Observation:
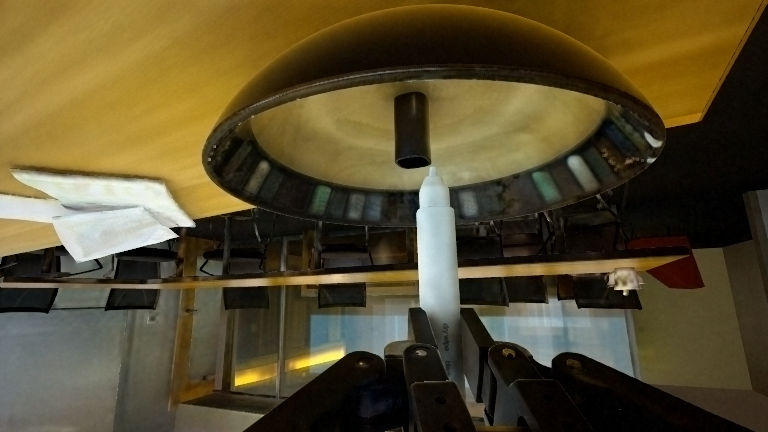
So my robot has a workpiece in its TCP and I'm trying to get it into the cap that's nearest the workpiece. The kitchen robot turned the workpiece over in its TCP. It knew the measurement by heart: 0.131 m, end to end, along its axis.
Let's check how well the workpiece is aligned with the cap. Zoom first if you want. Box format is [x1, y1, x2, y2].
[380, 130, 500, 250]
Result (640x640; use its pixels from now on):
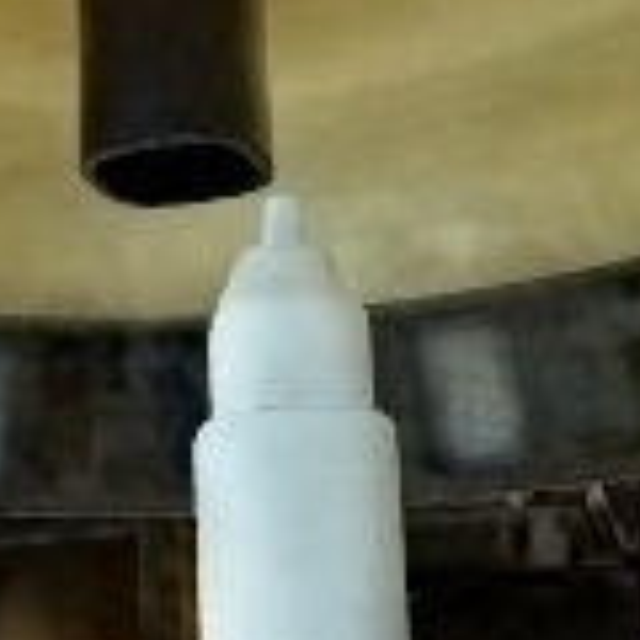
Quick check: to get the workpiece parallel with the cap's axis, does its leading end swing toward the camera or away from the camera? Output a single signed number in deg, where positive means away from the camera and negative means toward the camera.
-7
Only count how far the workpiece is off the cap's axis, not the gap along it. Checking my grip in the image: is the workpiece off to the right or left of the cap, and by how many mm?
Right, 10 mm
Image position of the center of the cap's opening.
(177, 173)
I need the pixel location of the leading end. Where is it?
(281, 196)
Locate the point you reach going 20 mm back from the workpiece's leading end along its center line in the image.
(290, 389)
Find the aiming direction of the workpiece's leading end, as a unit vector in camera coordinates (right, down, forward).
[0.00, -0.94, 0.34]
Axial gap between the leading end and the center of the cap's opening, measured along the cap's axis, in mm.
2 mm
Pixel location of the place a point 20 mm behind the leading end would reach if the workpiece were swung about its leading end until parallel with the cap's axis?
(290, 398)
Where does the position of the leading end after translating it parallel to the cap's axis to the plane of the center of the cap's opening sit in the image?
(280, 172)
